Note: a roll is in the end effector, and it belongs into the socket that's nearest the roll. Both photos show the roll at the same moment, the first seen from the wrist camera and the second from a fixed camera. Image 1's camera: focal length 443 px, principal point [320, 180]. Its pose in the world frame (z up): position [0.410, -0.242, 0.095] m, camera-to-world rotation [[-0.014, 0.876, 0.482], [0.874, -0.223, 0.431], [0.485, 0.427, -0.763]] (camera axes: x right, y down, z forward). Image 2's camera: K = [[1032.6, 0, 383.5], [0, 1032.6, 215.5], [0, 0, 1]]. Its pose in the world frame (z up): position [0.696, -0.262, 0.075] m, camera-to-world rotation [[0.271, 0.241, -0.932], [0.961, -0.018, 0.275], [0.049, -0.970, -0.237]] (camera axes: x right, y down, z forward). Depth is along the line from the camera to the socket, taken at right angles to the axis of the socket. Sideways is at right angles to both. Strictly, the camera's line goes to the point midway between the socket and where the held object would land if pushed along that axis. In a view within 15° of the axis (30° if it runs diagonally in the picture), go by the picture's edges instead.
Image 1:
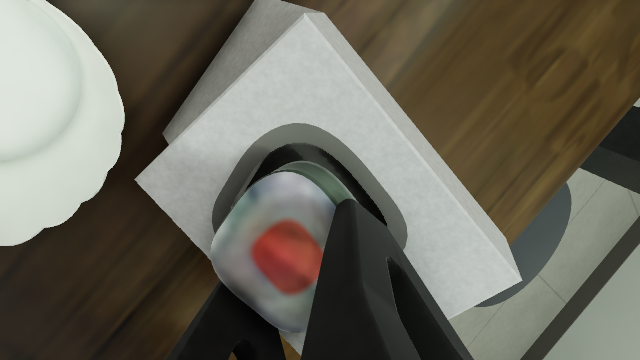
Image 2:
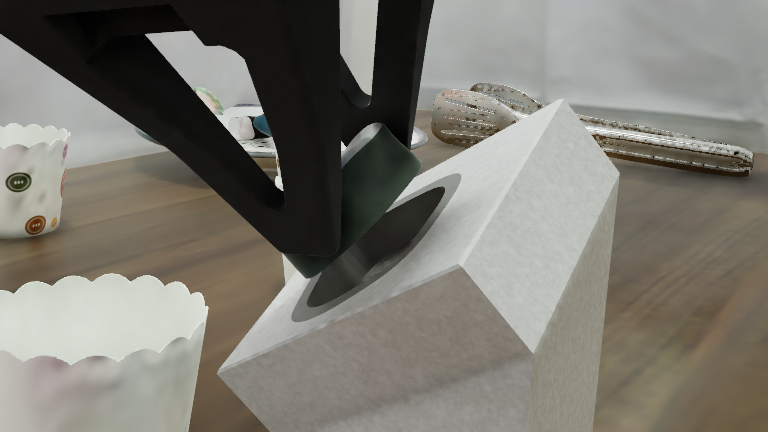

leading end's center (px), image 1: [306, 236]
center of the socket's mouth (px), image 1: [305, 222]
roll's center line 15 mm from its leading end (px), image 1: [285, 260]
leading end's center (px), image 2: [365, 222]
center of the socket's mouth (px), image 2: [374, 245]
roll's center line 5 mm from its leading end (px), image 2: [350, 207]
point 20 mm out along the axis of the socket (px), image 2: [319, 179]
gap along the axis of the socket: 6 mm
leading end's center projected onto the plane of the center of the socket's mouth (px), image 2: [380, 240]
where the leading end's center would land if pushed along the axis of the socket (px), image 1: [311, 226]
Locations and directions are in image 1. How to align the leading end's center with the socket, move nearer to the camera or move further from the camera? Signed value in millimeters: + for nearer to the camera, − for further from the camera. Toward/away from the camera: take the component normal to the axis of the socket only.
0
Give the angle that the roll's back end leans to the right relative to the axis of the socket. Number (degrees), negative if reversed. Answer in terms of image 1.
-7.1
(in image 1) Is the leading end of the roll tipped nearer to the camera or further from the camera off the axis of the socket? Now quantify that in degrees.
further, 5.2°
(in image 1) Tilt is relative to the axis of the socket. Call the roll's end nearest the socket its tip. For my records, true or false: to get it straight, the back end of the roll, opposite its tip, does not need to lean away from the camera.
False
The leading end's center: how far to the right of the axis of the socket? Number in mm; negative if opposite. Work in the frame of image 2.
2
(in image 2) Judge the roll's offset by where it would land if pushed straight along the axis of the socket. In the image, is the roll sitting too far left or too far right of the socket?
Right
